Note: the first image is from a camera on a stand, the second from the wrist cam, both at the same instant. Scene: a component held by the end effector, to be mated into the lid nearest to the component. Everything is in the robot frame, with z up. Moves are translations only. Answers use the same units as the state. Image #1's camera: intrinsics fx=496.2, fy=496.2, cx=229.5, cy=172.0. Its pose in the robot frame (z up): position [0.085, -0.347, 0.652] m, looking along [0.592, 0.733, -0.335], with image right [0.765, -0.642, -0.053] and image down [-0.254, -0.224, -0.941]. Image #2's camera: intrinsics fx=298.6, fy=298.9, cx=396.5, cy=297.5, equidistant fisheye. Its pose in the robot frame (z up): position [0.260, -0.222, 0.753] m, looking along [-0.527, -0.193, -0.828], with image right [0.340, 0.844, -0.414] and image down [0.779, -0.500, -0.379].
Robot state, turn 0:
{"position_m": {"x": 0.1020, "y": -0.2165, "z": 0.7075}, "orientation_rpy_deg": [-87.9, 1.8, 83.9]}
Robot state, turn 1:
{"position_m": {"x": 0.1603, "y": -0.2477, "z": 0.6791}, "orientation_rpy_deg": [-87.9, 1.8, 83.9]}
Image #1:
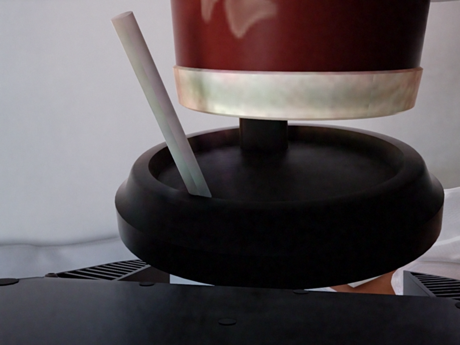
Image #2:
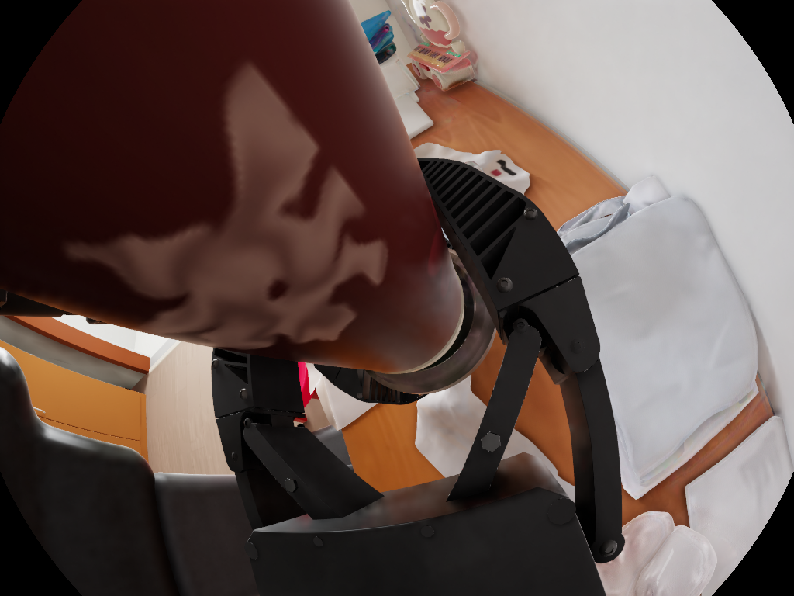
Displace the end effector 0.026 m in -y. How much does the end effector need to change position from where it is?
{"x": 0.0000, "y": -0.0260, "z": 0.0000}
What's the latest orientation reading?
[-87.9, 1.8, 83.9]
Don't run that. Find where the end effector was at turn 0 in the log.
{"x": 0.1020, "y": -0.2165, "z": 0.7075}
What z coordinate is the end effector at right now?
0.6791 m
